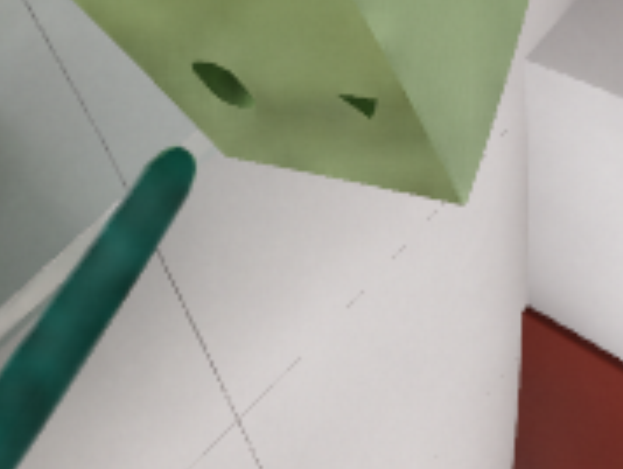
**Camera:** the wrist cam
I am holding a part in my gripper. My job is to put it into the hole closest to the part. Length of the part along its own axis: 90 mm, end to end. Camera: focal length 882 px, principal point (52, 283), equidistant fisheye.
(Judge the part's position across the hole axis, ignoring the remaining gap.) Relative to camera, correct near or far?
Near

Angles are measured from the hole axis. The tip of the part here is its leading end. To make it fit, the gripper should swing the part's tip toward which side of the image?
Left

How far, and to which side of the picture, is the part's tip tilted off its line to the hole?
8° to the right

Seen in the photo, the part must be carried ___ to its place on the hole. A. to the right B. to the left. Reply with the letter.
A

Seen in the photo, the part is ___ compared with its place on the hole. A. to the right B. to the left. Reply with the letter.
B
